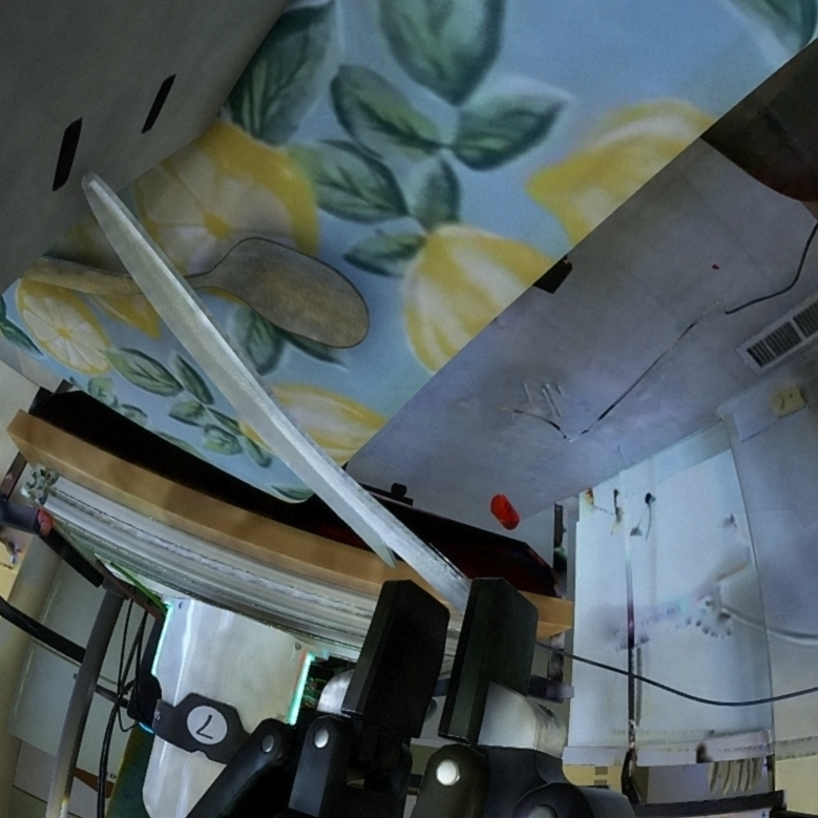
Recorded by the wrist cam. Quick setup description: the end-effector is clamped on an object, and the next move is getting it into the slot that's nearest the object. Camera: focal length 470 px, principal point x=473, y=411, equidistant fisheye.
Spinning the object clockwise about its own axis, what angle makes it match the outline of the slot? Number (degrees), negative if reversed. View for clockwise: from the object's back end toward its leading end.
8

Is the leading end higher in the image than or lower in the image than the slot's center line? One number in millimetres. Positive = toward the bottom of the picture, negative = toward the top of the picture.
1.0

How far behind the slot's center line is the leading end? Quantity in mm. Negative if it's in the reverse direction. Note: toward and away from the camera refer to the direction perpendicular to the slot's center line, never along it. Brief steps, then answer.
Leading end at x=84, y=176, slot at x=66, y=155
Gap along the axis ≈ 2.6 mm
Pushed straight in, it lands at x=75, y=169
Its miss has a component of 15.3 px away from the viewer
Scale that way ≈ 2.17 px/mm
Offset = 15.3 / 2.17 = 7.1 mm
Final answer: 7.1

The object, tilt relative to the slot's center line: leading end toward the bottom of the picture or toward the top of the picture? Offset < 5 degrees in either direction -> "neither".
up

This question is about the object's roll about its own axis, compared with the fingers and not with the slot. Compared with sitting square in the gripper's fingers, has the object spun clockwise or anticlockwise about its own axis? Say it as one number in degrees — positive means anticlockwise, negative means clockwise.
9
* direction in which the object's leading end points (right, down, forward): [-0.55, -0.72, -0.43]
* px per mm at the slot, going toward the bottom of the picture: 5.7
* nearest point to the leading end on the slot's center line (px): x=75, y=162
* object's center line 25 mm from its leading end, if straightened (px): x=173, y=244
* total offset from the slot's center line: 7.1 mm
